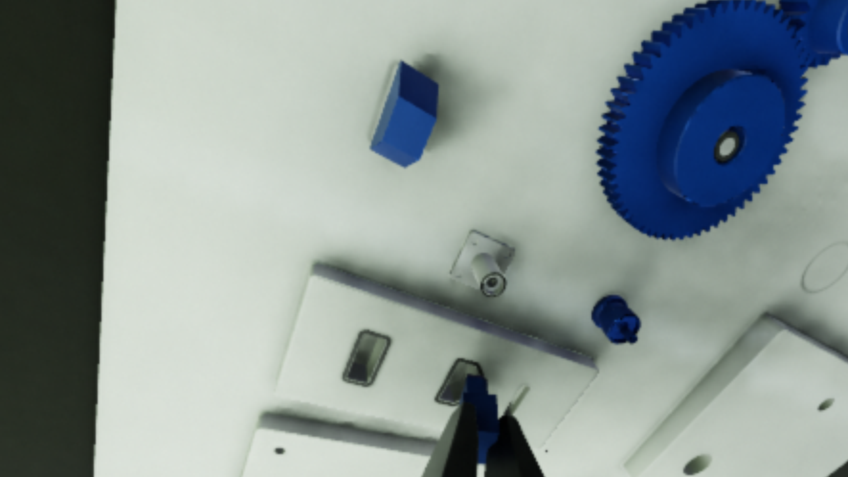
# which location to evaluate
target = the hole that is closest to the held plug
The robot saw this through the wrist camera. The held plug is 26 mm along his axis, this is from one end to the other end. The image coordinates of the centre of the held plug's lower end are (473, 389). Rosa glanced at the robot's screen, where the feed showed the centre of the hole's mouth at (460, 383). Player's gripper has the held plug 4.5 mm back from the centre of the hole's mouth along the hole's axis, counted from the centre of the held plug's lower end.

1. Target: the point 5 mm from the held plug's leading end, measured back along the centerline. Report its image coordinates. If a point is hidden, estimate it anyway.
(473, 399)
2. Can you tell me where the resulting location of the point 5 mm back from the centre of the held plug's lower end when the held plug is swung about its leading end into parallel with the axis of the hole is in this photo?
(476, 397)
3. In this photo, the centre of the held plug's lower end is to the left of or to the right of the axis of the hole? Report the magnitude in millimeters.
4 mm right
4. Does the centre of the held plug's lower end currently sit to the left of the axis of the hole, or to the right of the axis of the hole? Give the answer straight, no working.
right
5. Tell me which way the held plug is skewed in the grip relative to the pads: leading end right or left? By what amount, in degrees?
Unclear from this view: somewhere between 19° left and 9° right. A closer look or another angle would help.
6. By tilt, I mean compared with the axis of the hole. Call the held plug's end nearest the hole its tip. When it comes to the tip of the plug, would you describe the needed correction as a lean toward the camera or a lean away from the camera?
Away
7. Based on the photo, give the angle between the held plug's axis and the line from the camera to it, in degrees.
51
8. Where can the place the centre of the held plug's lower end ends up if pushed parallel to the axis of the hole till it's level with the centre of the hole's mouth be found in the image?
(471, 381)
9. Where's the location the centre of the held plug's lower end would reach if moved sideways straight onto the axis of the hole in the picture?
(462, 391)
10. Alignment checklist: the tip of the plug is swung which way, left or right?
right
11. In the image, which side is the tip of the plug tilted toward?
Right
